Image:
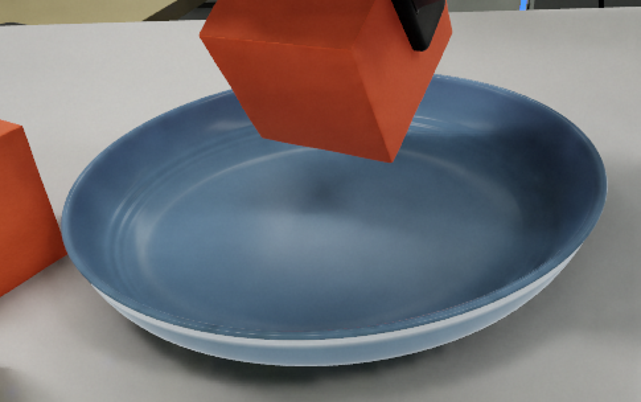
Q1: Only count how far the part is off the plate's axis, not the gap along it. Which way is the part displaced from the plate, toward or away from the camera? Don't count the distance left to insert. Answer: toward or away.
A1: away

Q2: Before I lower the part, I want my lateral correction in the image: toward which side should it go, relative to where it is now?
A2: The left.

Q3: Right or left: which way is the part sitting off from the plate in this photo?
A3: right

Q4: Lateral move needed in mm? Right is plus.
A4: -17.3 mm

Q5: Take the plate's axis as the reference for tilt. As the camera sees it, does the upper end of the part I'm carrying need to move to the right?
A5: Yes

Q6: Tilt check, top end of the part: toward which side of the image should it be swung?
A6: Right

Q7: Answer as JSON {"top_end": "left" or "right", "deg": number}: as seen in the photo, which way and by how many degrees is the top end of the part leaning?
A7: {"top_end": "left", "deg": 14}

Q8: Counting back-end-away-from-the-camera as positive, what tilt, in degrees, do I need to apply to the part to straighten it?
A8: 28 degrees

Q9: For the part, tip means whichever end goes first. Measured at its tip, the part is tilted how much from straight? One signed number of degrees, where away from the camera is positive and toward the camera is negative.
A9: +28°
